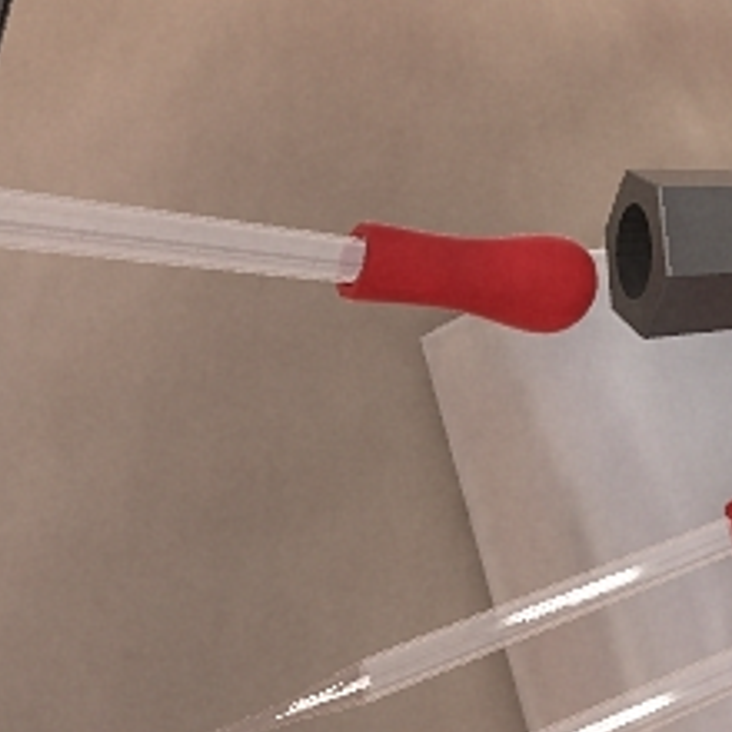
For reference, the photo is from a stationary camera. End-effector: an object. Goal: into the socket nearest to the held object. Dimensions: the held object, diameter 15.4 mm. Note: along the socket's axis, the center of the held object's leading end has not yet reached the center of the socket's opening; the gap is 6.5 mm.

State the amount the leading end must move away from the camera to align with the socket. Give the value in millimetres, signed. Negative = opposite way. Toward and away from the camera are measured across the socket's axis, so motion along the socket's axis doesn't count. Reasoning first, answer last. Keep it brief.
Leading end at x=589, y=288, socket at x=633, y=251
Gap along the axis ≈ 6.5 mm
Pushed straight in, it lands at x=626, y=286
Its miss has a component of 7.4 px away from the camera
Scale that way ≈ 2.22 px/mm
Offset = 7.4 / 2.22 = 3.3 mm
Answer: -3.3

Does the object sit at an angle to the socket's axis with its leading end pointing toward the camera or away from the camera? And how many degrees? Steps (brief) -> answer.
If it were straight, the object would be seen about 71° from end-on
It's seen about 56° from end-on
Its rear end leans 71 - 56 = 15° toward the camera, so its leading end points away from the camera
Answer: Away, 15 degrees

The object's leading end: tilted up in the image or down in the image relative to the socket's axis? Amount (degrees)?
Down, 10 degrees

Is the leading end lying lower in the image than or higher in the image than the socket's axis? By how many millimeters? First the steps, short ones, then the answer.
Leading end at x=589, y=288, socket at x=633, y=251
Gap along the axis ≈ 6.5 mm
Pushed straight in, it lands at x=626, y=286
Its miss has a component of 34.8 px down in the image
Scale that way ≈ 5.99 px/mm
Offset = 34.8 / 5.99 = 5.8 mm
Answer: Lower, 5.8 mm
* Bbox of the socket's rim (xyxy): [615, 203, 651, 299]
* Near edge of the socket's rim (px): x=652, y=249
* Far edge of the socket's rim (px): x=615, y=252
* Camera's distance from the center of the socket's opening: 14.6 cm
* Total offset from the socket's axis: 6.7 mm
